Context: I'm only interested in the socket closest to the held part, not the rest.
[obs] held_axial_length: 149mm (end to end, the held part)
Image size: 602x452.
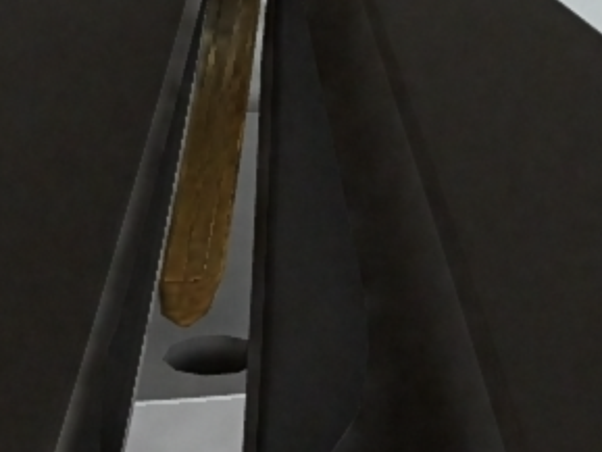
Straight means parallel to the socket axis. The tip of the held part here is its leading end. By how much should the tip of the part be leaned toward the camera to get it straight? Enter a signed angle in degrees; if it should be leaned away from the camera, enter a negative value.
9°

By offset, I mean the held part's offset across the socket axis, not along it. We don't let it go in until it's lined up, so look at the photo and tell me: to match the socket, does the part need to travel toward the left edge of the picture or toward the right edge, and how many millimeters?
Toward the right edge, 4.4 mm

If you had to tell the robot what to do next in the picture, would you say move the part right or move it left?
I'd say move it right.
